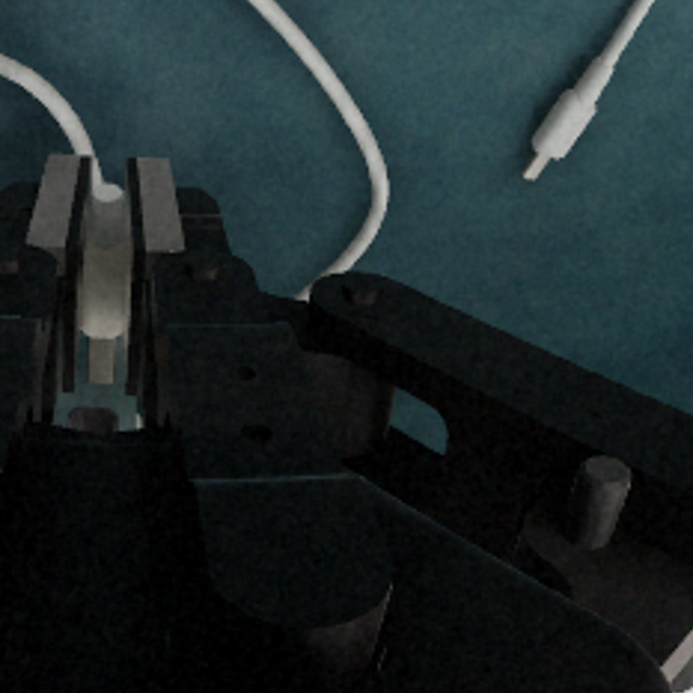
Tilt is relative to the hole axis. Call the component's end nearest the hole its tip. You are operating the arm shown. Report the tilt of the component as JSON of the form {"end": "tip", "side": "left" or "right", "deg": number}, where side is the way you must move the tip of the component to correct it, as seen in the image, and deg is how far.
{"end": "tip", "side": "left", "deg": 4}
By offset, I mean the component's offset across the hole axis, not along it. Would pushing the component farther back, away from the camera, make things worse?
Yes
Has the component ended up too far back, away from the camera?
Yes
